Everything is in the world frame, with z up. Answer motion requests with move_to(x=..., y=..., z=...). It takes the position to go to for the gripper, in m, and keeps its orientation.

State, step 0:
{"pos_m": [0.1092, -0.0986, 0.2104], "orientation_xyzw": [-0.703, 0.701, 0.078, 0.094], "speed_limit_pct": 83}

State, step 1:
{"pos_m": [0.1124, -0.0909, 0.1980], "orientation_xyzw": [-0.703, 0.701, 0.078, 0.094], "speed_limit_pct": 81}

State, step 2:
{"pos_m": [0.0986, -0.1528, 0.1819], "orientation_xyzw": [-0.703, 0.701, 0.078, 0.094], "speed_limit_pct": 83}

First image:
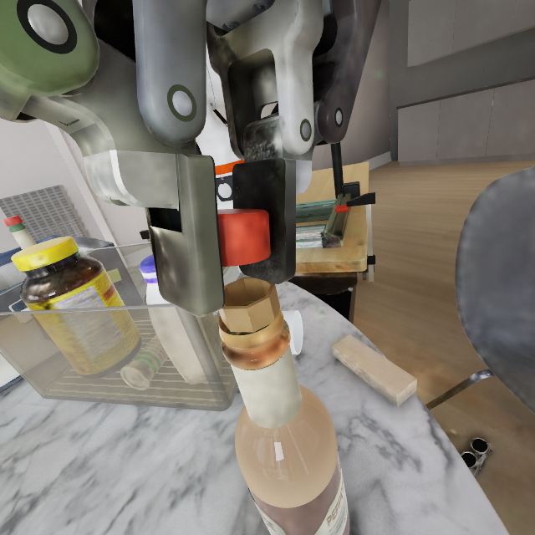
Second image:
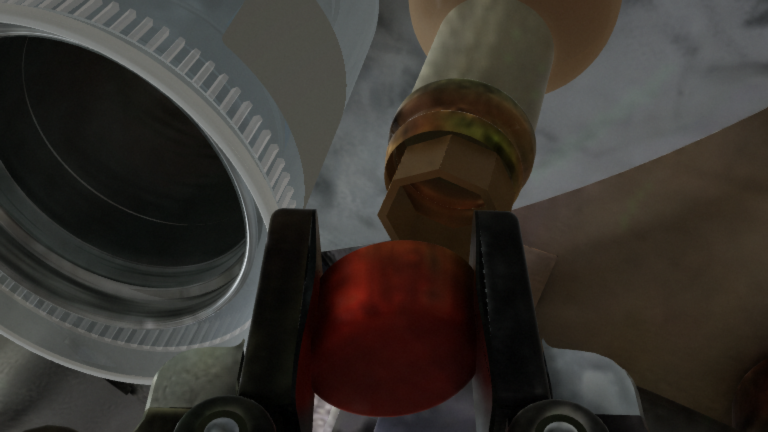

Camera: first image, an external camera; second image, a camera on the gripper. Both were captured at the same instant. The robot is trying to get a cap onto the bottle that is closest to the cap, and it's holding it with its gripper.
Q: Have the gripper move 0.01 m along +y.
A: move_to(x=0.0986, y=-0.1428, z=0.1819)
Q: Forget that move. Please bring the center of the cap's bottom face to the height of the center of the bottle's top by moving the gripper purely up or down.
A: move_to(x=0.0986, y=-0.1528, z=0.1661)
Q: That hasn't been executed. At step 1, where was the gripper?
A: [0.1124, -0.0909, 0.1980]
